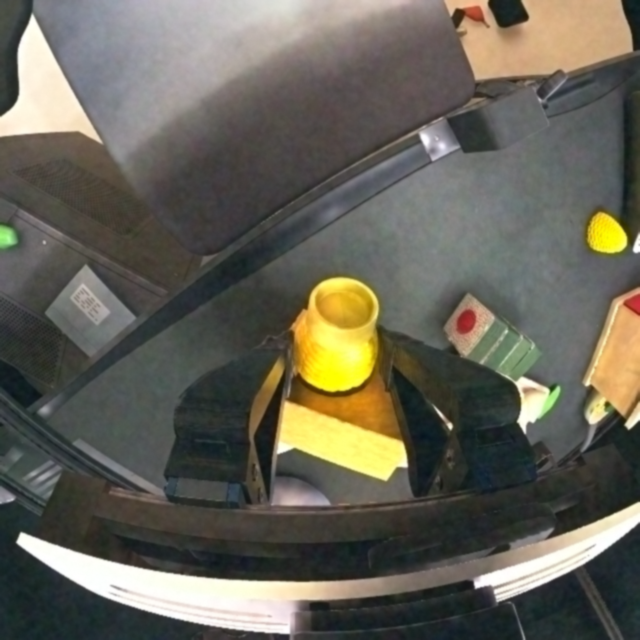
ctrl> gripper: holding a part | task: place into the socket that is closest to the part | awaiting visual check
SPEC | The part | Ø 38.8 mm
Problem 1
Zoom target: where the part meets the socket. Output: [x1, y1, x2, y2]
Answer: [240, 250, 410, 420]
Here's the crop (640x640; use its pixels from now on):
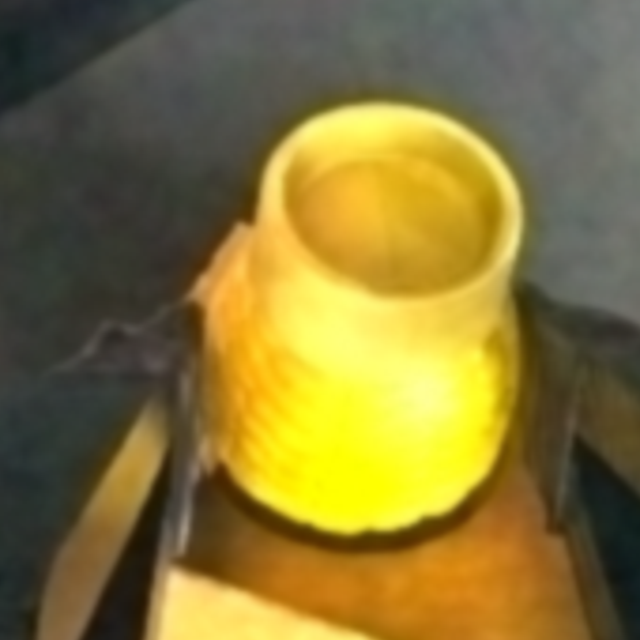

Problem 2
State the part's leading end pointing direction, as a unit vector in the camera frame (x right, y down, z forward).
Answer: [-0.07, 0.59, 0.80]

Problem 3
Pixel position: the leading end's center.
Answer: x=351, y=396

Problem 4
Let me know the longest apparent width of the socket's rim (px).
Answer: 315

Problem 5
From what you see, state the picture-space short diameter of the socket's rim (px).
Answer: 240

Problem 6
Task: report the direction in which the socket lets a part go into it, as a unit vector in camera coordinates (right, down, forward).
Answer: [-0.07, 0.73, 0.67]

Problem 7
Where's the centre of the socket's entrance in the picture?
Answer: x=351, y=423

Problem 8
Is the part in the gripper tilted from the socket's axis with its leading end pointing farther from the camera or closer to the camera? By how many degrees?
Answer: 11 deg farther

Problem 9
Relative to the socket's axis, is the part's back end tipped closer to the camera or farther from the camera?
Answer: Closer

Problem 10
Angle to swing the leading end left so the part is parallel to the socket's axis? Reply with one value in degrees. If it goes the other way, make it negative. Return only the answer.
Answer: -2

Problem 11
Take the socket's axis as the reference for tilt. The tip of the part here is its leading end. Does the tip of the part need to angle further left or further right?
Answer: Further right

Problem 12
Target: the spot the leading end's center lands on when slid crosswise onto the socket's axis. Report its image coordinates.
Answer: x=355, y=396
